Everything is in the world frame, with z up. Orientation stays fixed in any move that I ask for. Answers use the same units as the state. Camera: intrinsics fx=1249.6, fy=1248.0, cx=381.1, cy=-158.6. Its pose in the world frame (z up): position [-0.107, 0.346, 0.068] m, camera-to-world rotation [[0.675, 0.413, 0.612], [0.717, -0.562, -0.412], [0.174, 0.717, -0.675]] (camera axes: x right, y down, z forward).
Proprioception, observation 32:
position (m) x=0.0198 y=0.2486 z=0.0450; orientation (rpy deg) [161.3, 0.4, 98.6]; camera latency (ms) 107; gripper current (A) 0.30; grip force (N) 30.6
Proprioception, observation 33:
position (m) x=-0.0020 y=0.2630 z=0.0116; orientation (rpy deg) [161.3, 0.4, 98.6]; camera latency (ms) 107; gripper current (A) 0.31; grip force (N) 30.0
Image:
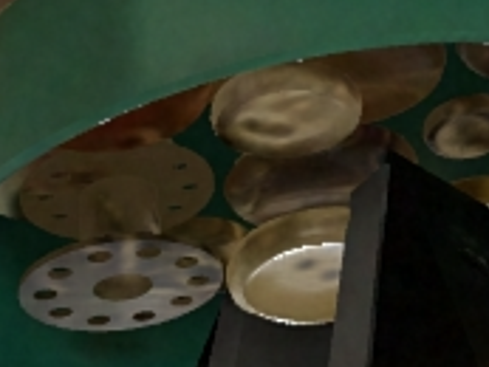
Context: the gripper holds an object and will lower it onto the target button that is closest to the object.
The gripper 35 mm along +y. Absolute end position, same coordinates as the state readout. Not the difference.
x=-0.0020 y=0.2980 z=0.0116
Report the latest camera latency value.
107 ms
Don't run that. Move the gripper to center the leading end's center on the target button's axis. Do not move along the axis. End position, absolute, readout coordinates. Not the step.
x=0.0032 y=0.2603 z=0.0116
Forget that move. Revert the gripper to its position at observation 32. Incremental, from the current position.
x=0.0218 y=-0.0144 z=0.0334
